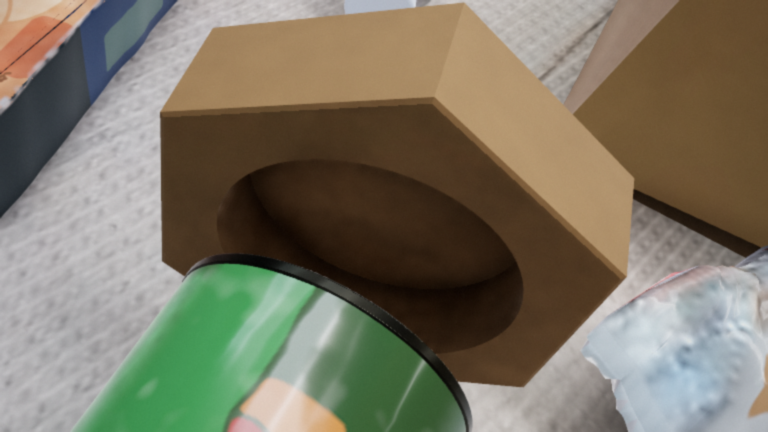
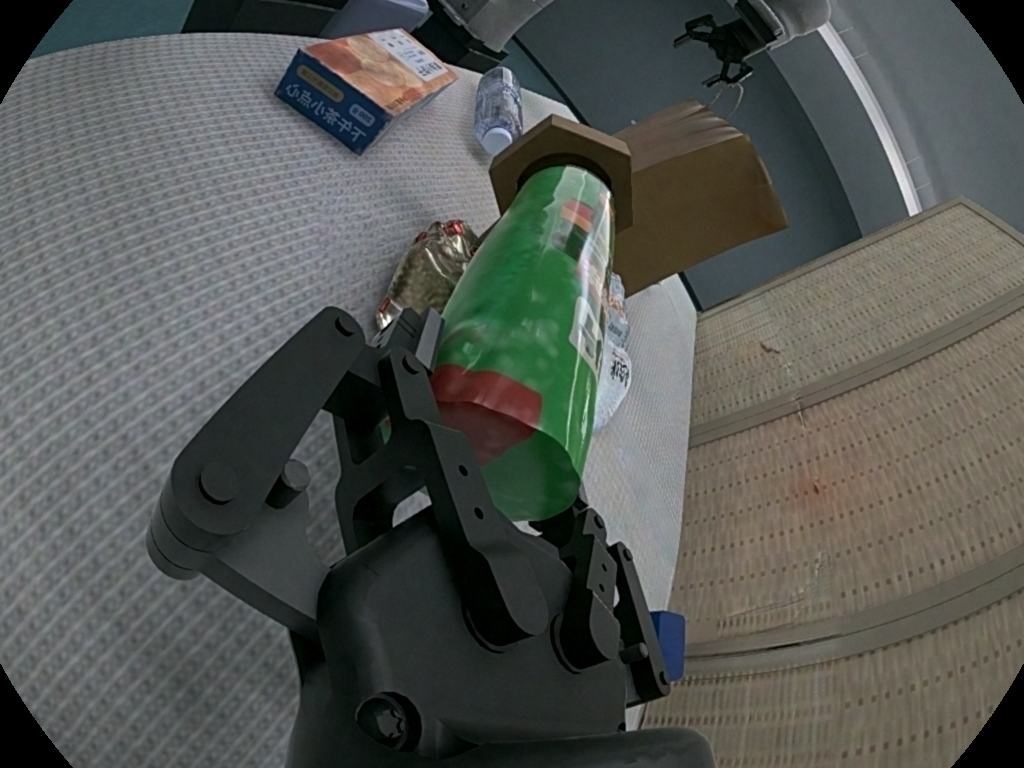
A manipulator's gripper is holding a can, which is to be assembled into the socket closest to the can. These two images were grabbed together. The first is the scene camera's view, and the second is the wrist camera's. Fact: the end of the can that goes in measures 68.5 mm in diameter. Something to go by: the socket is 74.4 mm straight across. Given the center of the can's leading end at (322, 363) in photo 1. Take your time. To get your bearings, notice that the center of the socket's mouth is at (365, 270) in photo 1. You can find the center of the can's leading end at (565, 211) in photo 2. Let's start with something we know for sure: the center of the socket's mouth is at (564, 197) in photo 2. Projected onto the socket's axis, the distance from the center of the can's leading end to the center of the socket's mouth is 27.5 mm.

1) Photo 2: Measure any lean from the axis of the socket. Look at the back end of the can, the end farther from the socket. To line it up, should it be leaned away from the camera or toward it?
Away

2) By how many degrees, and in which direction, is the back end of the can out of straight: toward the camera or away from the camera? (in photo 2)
8°, toward the camera
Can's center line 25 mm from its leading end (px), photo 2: (560, 225)
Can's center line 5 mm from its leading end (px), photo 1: (311, 383)
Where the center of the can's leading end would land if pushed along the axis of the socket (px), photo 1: (357, 261)

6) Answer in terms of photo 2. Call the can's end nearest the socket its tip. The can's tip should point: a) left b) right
a

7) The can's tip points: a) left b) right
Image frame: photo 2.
b
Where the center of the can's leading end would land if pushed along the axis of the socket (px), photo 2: (564, 193)
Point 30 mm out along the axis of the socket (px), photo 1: (328, 382)

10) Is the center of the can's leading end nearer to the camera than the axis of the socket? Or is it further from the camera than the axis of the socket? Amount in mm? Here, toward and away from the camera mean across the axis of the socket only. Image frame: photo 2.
3.4 mm nearer

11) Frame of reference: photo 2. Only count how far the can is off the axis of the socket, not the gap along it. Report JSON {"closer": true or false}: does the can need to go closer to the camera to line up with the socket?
{"closer": false}
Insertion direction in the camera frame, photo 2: [0.09, -0.81, 0.58]
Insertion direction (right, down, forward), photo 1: [0.25, -0.76, 0.61]
